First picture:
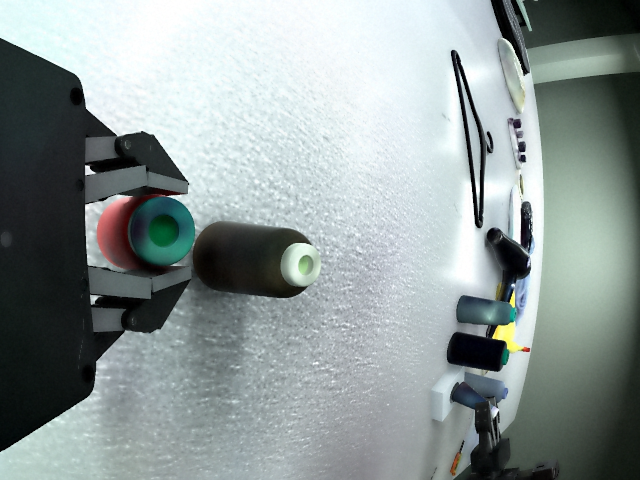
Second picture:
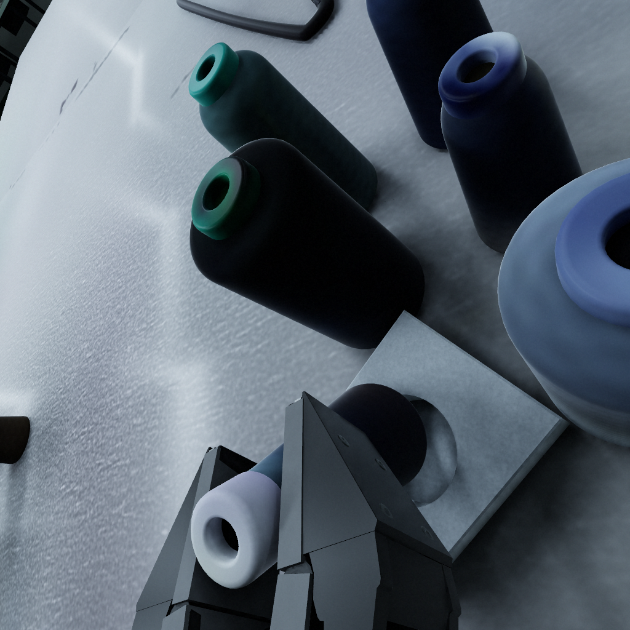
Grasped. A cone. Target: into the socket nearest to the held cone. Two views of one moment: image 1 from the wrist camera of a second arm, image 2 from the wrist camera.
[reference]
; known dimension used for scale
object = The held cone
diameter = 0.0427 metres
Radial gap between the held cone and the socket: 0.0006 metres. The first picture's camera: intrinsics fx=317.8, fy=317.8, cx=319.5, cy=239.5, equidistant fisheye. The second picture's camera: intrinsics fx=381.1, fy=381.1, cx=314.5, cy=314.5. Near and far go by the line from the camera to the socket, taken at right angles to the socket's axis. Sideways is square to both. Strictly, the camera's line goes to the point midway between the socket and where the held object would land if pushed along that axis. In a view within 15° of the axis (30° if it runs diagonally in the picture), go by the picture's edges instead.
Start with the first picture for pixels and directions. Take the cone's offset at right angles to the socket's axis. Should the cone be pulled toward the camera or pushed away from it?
pushed

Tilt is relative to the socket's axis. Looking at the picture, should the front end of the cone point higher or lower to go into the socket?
lower

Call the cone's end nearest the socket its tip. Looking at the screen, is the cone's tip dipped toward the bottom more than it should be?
No

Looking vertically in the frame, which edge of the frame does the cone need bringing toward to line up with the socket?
The bottom edge

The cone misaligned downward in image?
No

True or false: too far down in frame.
False
